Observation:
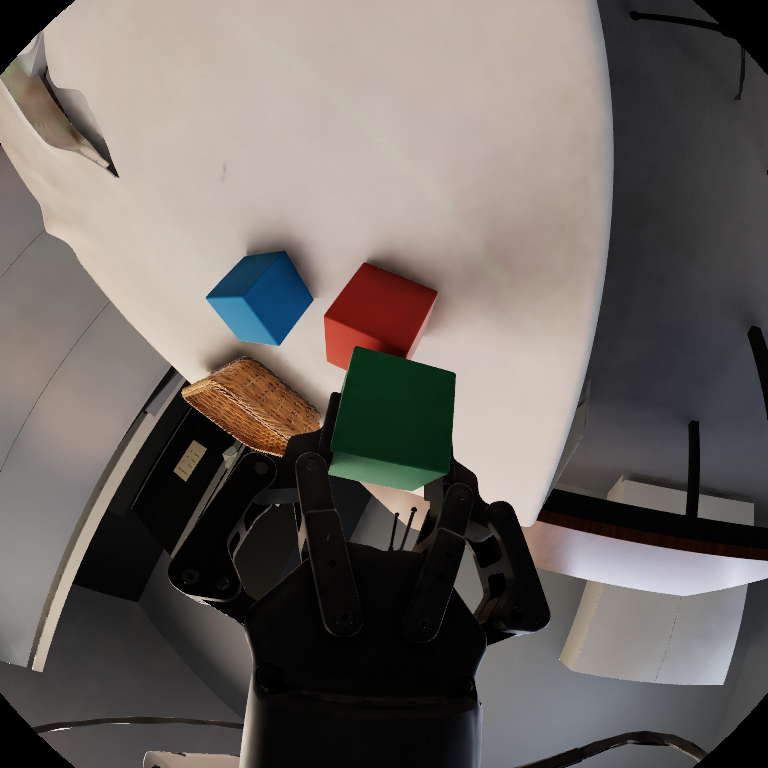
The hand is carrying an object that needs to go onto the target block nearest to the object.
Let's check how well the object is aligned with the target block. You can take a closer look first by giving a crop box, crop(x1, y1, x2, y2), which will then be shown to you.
crop(280, 230, 580, 530)
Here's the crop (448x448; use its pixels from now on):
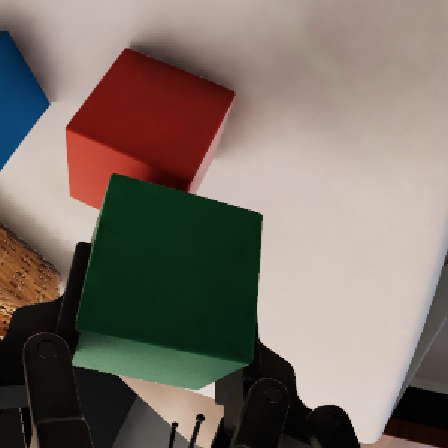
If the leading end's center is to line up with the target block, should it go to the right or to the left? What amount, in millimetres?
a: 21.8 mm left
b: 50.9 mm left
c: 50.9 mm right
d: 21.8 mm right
a
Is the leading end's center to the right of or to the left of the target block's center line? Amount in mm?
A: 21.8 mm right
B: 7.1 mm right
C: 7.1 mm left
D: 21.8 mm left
A
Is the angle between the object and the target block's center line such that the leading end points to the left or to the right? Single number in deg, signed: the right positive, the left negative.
-15
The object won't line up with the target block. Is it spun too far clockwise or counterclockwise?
It's spun 7° too far clockwise.
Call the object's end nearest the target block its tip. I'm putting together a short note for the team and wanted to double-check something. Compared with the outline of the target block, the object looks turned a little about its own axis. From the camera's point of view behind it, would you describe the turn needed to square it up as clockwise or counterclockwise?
Counterclockwise
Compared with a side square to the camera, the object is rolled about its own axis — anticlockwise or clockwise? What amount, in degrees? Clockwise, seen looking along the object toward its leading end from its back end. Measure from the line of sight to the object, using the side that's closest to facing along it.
clockwise, 11°
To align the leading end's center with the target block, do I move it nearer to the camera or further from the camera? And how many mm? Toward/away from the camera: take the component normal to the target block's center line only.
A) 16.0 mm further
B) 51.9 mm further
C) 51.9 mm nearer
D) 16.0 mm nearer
A
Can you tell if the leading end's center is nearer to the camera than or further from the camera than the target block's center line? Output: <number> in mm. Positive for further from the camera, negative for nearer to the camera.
-16.0
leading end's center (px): (169, 226)
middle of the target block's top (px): (121, 191)
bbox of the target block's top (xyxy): [63, 127, 191, 245]
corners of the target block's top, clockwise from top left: (63, 127), (191, 183), (171, 245), (68, 197)
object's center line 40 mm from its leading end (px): (152, 335)
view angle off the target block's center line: 61°
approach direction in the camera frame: [0.41, -0.79, 0.45]
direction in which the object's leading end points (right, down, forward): [0.15, -0.86, 0.48]
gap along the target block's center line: 11.9 mm
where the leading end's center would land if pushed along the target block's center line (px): (183, 200)
